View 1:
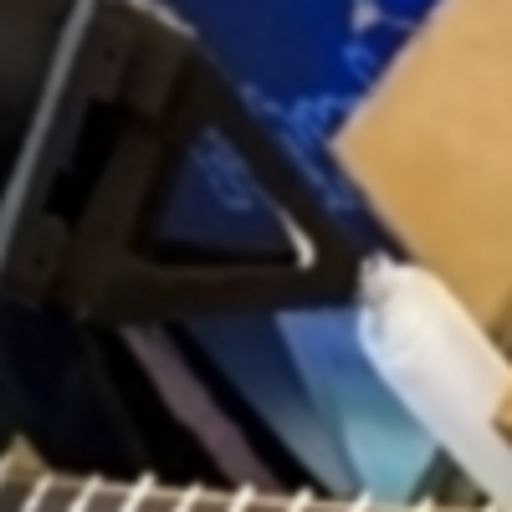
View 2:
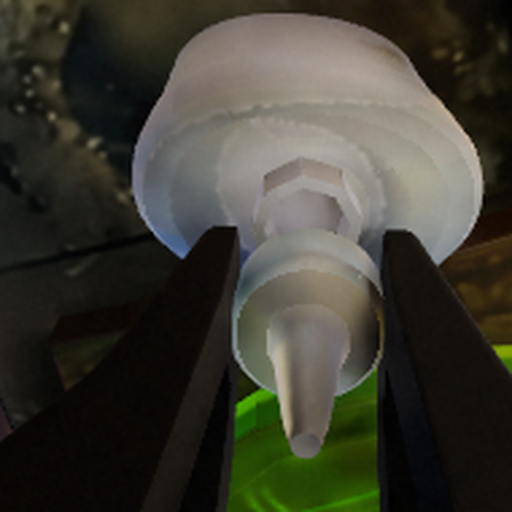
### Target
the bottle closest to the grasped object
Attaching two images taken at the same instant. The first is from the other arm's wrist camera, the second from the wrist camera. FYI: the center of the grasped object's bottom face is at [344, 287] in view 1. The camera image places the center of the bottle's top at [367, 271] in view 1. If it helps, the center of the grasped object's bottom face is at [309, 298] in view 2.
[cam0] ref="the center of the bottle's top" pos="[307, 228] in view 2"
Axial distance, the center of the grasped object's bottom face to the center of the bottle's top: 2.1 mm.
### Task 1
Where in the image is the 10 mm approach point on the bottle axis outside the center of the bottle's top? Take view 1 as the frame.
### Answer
[344, 242]
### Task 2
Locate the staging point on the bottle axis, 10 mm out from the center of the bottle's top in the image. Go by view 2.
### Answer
[309, 260]
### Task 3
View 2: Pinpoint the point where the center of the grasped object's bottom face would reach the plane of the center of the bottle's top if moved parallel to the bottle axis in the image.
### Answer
[308, 291]
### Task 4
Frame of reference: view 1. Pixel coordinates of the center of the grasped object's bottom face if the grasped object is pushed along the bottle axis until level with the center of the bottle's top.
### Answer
[349, 293]
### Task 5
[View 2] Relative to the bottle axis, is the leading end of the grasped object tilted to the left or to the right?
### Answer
Right
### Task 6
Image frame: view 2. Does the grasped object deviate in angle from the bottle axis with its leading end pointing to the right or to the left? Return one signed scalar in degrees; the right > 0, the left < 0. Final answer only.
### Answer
2
